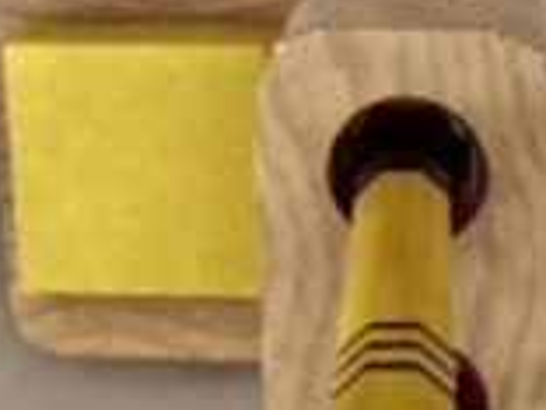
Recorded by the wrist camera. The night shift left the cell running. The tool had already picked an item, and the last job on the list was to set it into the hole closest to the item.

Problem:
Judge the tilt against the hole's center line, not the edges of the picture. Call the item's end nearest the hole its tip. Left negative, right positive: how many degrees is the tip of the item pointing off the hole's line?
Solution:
-4°
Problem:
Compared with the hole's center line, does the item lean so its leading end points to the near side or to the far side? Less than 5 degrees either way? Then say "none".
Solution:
none
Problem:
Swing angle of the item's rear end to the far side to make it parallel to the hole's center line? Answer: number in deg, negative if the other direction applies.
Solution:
-3
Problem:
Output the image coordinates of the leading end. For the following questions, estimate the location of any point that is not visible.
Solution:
(403, 190)
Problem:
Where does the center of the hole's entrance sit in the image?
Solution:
(407, 174)
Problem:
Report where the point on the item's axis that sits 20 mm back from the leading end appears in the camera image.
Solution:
(400, 256)
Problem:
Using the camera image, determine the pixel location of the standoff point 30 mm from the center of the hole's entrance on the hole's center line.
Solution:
(389, 259)
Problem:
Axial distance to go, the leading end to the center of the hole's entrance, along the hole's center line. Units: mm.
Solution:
7.0 mm
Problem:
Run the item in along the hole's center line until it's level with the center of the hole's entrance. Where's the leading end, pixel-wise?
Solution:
(407, 172)
